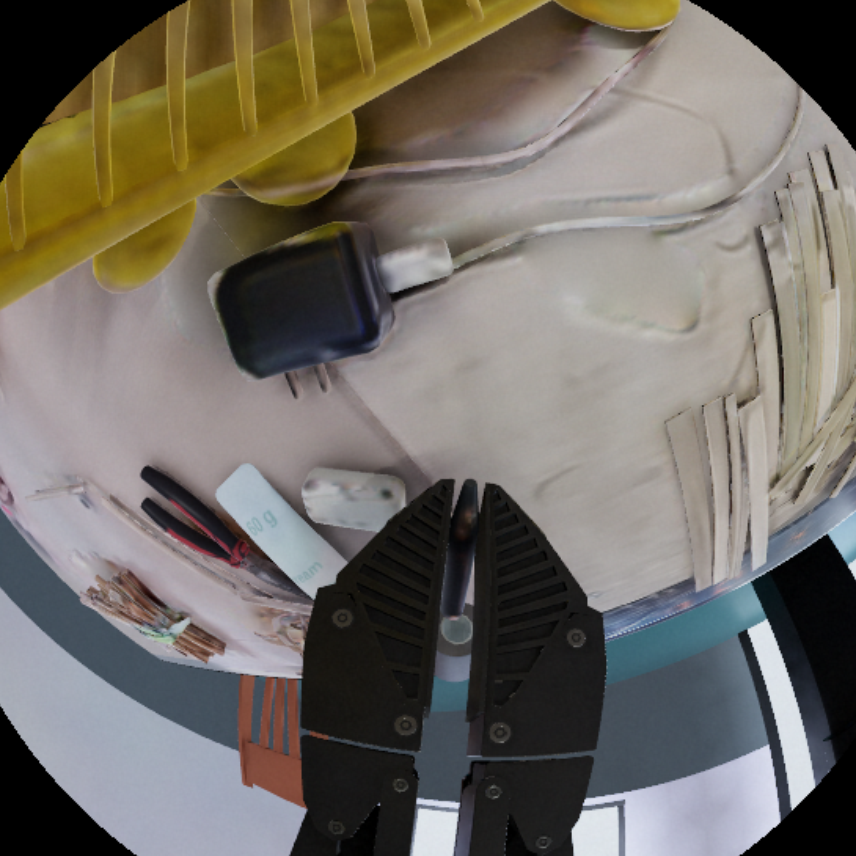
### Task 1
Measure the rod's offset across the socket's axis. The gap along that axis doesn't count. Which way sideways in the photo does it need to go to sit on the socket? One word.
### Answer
right

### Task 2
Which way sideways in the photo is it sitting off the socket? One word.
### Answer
left

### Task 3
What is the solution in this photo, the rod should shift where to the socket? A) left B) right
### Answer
B

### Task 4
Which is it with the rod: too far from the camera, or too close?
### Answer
Too close to the camera, 1.5 mm.

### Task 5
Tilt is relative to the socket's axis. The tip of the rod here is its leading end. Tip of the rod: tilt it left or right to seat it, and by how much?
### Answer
Right by 3°

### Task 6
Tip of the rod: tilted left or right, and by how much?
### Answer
Left by 3°

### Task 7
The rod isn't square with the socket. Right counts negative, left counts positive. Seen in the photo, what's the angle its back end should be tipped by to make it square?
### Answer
3°
